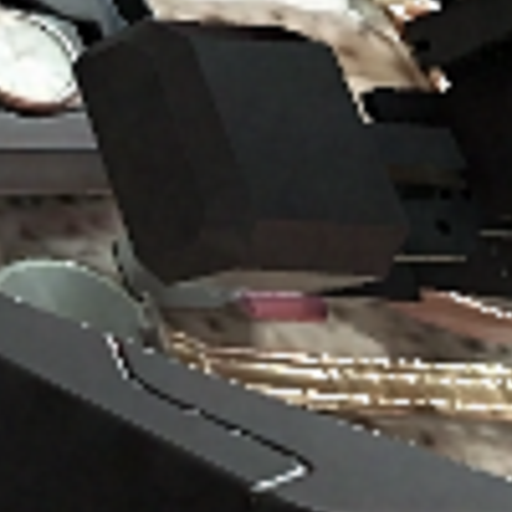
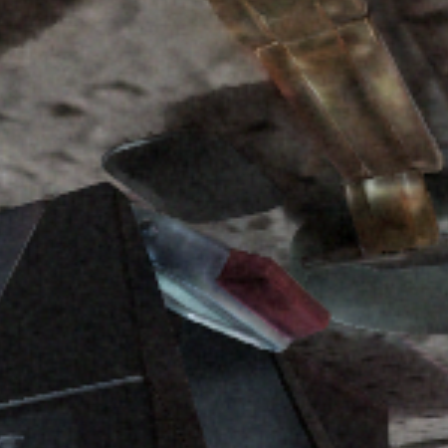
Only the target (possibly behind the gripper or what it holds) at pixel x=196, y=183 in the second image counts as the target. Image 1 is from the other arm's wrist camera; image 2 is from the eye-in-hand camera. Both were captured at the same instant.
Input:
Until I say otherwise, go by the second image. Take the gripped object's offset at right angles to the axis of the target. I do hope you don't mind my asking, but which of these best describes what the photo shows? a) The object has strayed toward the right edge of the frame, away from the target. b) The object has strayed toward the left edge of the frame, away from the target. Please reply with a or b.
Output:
a
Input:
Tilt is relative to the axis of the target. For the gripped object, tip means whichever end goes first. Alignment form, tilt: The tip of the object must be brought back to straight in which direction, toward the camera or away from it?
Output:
The tip must be brought back 12° away from the camera.
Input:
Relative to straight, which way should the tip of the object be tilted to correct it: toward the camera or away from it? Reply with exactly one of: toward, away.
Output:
away
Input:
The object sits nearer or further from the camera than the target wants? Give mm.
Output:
Nearer, 7.6 mm.
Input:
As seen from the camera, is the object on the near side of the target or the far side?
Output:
near
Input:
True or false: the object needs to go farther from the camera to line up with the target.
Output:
True
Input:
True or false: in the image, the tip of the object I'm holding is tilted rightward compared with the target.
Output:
True
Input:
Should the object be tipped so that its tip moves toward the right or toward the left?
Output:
Its tip should move toward the left.
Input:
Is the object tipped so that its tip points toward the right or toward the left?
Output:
Its tip points toward the right.
